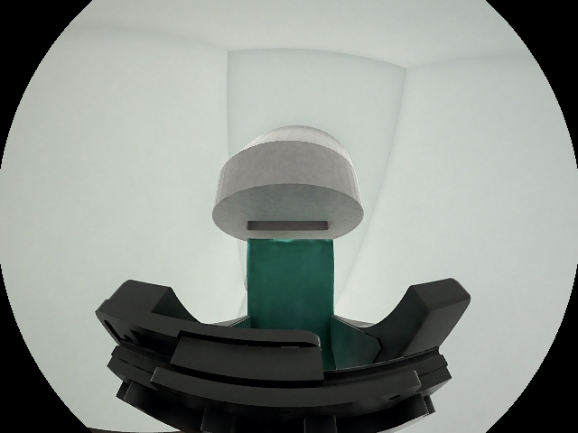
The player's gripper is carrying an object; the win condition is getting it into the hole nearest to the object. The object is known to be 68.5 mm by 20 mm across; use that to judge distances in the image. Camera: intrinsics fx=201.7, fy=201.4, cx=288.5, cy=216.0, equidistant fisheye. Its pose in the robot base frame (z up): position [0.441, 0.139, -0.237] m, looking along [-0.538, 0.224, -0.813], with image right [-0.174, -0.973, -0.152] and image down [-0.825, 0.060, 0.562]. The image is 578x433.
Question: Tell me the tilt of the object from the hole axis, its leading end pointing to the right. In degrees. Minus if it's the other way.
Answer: +1
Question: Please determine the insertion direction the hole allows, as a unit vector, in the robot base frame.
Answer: [0.53, 0.05, -0.85]
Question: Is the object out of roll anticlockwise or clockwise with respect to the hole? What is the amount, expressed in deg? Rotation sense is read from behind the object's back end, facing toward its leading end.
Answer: 0°
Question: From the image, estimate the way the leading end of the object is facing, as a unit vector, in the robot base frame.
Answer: [0.54, 0.04, -0.84]
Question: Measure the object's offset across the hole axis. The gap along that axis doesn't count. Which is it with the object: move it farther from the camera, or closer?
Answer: Move it closer to the camera, 10 mm.
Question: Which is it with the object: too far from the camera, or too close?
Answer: Too far from the camera, 10 mm.
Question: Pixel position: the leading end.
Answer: [290, 242]
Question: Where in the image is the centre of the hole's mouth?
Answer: [288, 225]
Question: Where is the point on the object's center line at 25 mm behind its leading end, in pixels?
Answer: [290, 272]
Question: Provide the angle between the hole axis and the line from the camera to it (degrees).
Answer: 68
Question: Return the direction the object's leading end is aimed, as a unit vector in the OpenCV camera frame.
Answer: [0.00, -0.92, 0.40]
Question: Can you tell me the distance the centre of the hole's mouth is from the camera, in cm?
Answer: 16.2 cm
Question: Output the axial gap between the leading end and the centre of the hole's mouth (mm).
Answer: 11
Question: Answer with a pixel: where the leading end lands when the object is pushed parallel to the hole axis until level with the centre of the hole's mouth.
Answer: [290, 230]
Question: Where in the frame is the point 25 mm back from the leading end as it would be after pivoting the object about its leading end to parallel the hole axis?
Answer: [290, 272]
